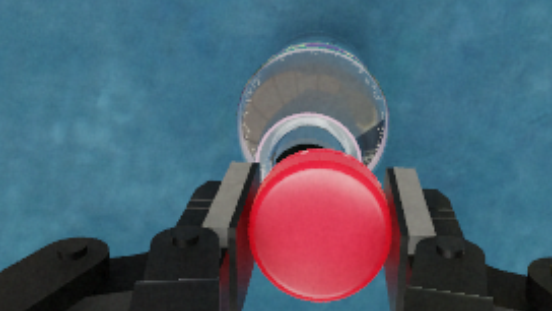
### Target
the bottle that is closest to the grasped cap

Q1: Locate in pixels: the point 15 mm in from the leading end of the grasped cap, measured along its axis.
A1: (320, 231)
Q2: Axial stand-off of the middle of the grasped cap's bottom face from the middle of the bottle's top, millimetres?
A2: 37.4 mm
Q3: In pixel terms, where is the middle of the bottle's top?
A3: (307, 180)
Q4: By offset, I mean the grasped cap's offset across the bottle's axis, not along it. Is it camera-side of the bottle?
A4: Yes.
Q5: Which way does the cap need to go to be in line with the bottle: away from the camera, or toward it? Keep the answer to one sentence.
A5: It needs to go away from the camera.
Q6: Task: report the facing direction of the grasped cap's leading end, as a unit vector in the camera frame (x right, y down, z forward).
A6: [0.03, -0.06, 1.00]
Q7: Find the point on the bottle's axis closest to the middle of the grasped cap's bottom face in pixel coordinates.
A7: (302, 225)
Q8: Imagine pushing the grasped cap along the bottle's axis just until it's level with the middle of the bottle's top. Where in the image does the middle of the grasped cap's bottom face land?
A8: (321, 171)
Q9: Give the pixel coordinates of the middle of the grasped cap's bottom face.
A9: (320, 214)
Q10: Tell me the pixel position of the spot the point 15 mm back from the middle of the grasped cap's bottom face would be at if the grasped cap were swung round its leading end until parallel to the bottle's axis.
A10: (319, 238)
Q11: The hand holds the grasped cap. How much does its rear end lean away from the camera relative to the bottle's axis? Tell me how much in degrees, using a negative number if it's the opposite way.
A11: -6
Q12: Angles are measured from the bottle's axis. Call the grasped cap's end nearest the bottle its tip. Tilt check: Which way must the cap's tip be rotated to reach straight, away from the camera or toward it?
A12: The tip must be rotated 6° toward the camera.
